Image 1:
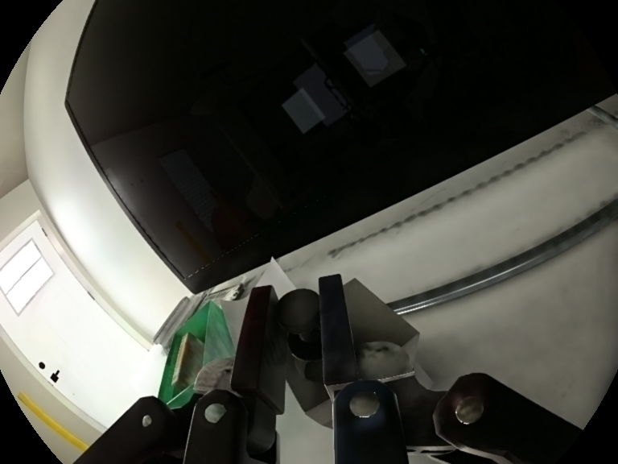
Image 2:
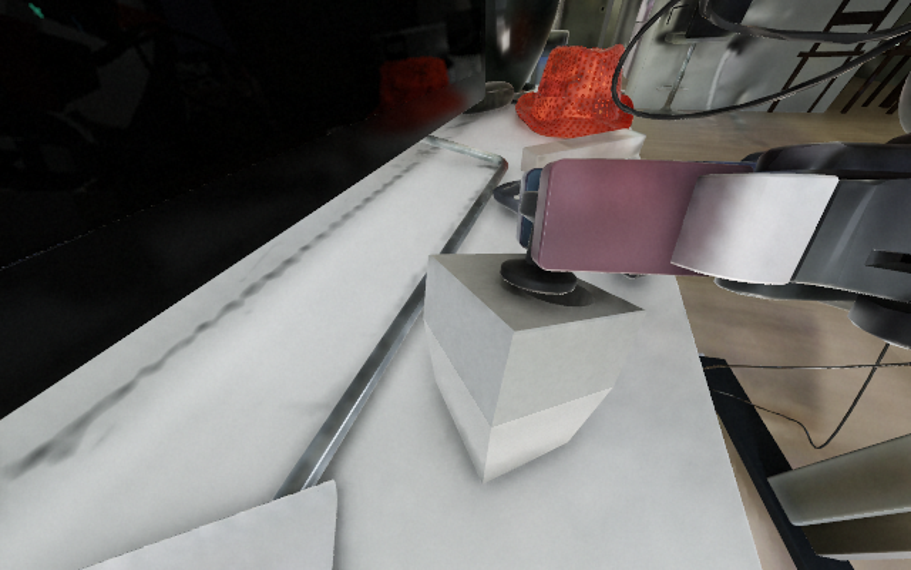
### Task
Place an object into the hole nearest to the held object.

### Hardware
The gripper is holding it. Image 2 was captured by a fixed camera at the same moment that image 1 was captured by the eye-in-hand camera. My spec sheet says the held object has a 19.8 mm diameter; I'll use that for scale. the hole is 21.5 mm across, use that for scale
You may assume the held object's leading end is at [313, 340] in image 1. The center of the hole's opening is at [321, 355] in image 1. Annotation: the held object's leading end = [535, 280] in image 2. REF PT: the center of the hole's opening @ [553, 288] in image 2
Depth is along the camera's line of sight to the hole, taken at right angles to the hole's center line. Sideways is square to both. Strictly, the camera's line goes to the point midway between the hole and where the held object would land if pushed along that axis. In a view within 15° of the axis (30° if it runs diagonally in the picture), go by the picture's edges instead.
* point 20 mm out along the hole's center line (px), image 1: [307, 328]
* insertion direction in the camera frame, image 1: [0.26, 0.81, 0.52]
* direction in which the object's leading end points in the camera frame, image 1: [0.25, 0.82, 0.52]
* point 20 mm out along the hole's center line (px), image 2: [573, 217]
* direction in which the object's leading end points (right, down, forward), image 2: [-0.11, 0.92, 0.37]
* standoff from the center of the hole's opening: 3 mm
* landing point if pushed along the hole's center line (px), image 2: [533, 289]
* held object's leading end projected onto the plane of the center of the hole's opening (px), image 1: [315, 343]
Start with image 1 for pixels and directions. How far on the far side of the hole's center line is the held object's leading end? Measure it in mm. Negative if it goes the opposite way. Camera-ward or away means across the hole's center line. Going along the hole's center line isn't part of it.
7
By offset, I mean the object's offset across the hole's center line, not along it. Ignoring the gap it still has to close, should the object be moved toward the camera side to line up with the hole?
Yes
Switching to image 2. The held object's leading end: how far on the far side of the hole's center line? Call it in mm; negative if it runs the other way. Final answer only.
-4
